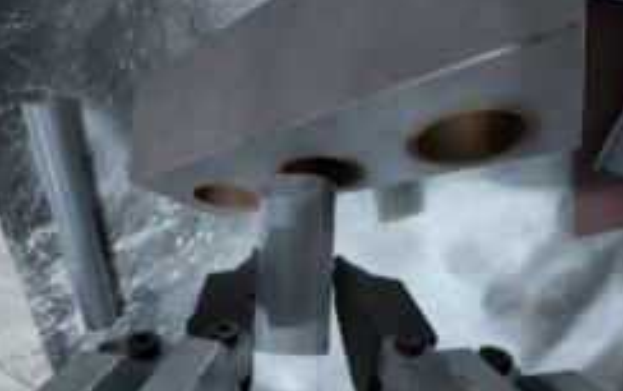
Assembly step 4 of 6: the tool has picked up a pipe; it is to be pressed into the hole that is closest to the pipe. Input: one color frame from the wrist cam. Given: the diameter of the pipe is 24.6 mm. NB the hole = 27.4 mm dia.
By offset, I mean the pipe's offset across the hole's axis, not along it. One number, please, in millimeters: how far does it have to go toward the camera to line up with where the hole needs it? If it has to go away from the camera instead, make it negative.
-10.0 mm
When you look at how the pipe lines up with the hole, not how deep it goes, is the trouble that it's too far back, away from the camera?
No
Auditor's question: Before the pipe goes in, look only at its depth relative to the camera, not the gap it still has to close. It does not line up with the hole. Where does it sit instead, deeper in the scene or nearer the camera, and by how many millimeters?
Nearer the camera, 10.0 mm
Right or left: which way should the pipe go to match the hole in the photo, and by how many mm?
Right, 6.7 mm
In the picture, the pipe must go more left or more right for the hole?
More right
